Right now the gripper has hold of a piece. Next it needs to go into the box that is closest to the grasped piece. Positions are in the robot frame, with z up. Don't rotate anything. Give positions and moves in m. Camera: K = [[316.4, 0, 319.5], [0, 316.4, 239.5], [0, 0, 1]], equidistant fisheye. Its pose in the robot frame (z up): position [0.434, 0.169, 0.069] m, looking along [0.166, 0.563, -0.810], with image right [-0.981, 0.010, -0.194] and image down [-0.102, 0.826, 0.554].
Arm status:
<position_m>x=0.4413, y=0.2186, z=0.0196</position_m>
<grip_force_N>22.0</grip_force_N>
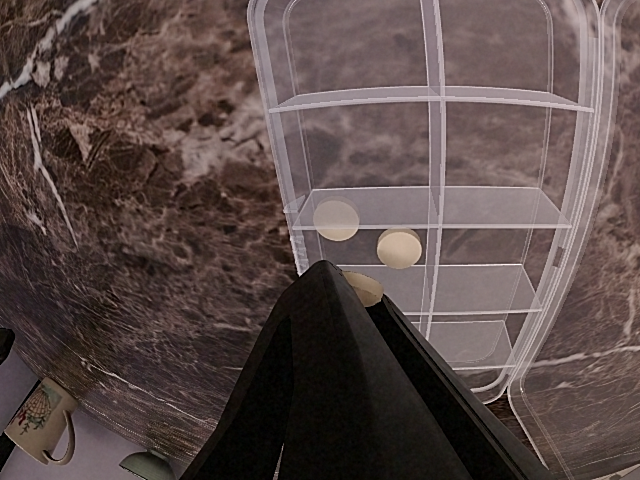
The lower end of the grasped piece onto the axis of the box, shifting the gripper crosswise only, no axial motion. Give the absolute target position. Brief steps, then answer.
Now at x=0.4413, y=0.2186, z=0.0196
Move by x=-0.0019, y=0.0027, z=0.0000
x: 0.4413 - 0.0019 = 0.4394
y: 0.2186 + 0.0027 = 0.2213
z: 0.0196 + 0.0000 = 0.0196
Final answer: x=0.4394, y=0.2213, z=0.0196
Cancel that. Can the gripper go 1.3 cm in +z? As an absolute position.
x=0.4413, y=0.2186, z=0.0326
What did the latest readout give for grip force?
22.0 N
